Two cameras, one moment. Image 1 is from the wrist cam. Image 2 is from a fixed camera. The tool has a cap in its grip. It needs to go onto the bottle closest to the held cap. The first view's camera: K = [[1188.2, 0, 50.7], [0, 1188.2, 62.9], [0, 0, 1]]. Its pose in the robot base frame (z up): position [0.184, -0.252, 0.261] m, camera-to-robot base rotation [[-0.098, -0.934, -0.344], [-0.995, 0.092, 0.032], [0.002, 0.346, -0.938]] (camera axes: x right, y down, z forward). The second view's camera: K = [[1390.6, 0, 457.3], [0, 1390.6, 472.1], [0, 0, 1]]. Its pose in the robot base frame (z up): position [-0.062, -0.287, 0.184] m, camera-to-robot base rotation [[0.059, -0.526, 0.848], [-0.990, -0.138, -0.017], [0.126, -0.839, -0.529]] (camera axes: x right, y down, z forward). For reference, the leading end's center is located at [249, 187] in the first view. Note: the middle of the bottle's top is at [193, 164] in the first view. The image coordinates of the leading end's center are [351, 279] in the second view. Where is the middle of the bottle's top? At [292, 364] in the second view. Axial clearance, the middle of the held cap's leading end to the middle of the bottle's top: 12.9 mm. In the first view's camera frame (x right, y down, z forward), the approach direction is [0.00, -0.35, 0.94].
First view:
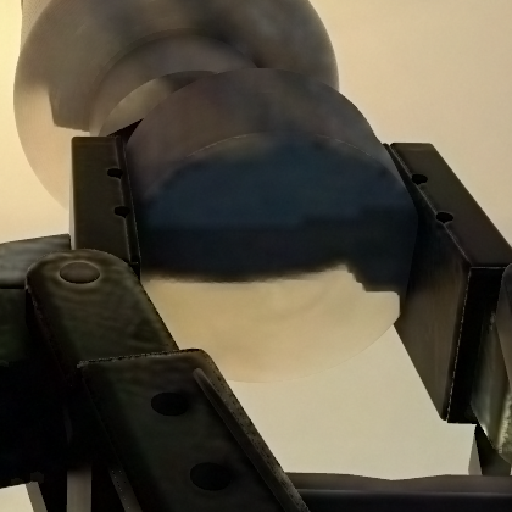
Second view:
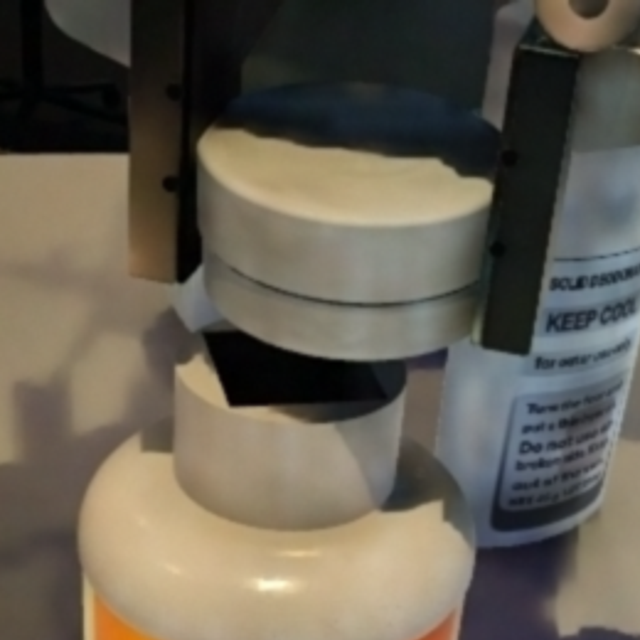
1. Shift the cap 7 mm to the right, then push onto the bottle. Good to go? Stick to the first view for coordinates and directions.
Not yet. That move goes the wrong way. Swing the cap's tail end 2° to the right and 5° toward the viewer, pivoting on its leading end. Shift the cap 7 mm to the left. Then slide it straight on.
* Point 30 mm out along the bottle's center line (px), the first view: [219, 262]
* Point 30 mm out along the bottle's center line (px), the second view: [308, 150]
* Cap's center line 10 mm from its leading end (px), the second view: [355, 210]
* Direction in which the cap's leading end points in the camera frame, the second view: [-0.10, 0.78, 0.61]
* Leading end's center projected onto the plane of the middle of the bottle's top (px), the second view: [343, 365]
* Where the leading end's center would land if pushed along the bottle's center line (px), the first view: [235, 150]
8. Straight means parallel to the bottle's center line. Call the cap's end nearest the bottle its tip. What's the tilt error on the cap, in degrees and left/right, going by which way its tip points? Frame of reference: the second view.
2° right
